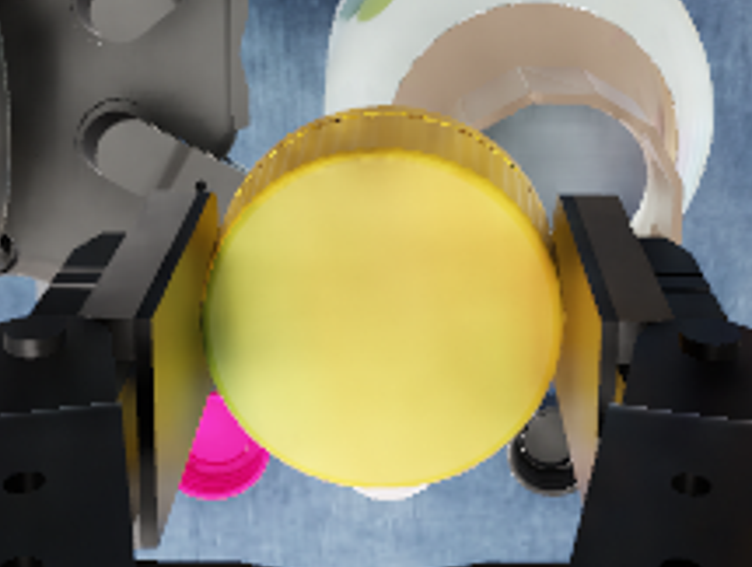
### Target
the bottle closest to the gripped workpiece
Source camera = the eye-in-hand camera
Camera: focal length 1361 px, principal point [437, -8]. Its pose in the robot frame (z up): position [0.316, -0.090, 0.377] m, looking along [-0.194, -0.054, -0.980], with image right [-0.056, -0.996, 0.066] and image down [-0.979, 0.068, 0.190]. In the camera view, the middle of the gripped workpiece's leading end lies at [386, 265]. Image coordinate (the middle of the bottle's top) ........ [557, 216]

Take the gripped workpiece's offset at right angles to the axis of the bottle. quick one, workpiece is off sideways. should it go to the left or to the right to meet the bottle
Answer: to the right
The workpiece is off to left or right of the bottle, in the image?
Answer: Left
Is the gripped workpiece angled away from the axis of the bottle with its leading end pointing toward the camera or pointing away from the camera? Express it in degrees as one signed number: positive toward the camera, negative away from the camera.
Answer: -1
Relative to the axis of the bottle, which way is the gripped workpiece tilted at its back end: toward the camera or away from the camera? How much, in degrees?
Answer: toward, 1°
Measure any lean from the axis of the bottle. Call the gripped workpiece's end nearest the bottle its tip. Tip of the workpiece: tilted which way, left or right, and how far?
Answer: 3° to the right
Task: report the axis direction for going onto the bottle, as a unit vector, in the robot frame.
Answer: [0.00, 0.00, -1.00]
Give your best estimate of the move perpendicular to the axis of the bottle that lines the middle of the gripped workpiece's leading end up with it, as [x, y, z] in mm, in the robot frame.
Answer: [-1.3, -22.5, 0.0]
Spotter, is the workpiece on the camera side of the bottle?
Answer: Yes
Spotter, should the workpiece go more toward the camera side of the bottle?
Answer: No
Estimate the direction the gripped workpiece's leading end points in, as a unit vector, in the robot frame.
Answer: [-0.01, -0.06, -1.00]
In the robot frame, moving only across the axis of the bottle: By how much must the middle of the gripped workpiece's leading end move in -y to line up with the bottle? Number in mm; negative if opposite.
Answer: +22.5
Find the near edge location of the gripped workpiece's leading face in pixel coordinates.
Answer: [344, 108]
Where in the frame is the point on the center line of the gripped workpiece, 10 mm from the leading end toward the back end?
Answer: [384, 300]
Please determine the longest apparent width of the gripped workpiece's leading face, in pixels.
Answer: 335 px
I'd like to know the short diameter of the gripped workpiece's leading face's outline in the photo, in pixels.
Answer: 315 px
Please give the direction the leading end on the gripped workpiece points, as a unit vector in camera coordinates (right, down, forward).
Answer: [-0.01, -0.18, 0.98]
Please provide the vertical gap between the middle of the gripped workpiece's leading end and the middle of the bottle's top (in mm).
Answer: 15.2 mm
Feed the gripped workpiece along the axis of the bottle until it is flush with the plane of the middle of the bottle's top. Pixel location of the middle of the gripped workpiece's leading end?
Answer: [383, 220]
